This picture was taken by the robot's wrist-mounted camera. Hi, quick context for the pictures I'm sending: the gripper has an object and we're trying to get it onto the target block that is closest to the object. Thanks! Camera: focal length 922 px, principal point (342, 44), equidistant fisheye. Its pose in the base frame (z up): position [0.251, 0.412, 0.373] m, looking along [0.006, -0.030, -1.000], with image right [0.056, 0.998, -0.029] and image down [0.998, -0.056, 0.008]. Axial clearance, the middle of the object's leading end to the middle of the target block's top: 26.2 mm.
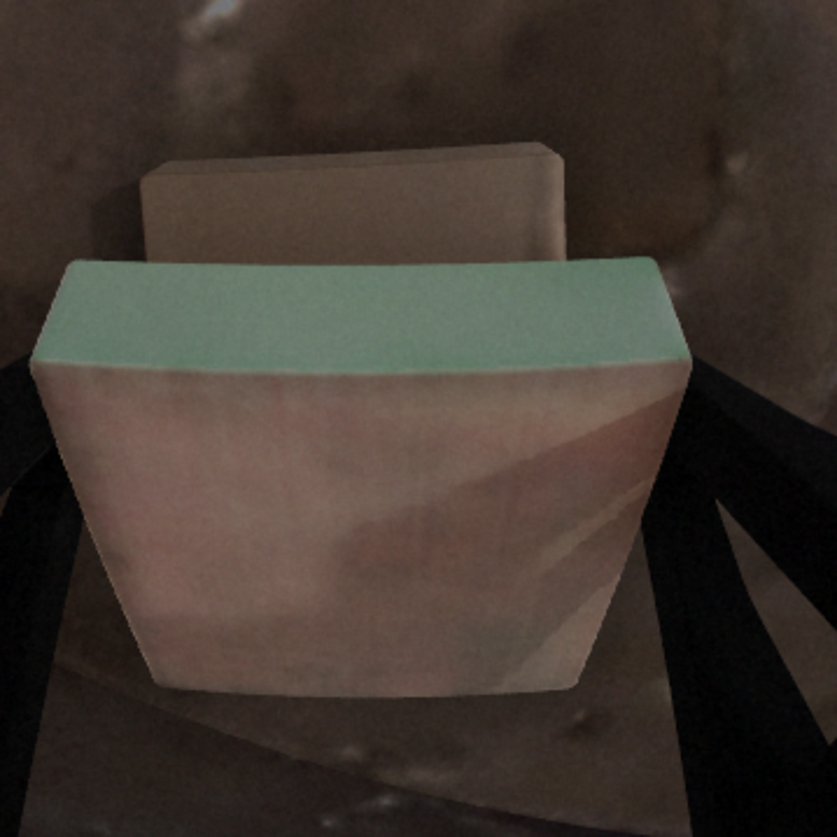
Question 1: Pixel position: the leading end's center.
(364, 480)

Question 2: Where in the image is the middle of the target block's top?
(363, 407)

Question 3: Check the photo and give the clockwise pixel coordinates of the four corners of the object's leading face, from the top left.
(65, 256), (659, 253), (563, 606), (170, 605)

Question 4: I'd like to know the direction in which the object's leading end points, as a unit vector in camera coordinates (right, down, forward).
[0.03, -0.45, 0.89]

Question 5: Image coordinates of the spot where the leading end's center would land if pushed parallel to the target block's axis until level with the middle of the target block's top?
(365, 410)

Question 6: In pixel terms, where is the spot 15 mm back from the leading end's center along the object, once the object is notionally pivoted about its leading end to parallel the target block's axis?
(363, 532)

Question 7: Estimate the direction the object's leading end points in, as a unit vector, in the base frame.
[-0.44, 0.03, -0.90]

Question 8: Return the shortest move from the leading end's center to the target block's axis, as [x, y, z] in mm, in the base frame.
[-0.7, -0.4, 0.0]

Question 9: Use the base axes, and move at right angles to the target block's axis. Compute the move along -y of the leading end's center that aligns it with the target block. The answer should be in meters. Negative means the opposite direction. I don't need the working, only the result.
+0.0004

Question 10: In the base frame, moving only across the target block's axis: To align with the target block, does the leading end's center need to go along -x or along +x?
-x

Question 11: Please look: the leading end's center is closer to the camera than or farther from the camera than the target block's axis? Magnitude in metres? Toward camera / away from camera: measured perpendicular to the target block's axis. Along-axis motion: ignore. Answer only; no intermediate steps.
farther, 0.0007 m

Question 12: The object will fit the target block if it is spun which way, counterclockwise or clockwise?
counterclockwise

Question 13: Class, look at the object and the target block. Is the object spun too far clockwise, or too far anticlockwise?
clockwise

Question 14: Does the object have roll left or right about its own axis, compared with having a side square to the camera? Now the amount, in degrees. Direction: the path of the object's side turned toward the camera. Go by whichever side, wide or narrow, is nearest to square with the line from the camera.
left, 1.0°

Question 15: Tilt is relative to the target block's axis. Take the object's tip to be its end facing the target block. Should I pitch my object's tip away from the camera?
Yes.

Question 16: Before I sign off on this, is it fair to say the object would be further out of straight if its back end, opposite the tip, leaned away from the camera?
Yes

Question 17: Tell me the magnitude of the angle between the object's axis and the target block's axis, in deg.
26.2°
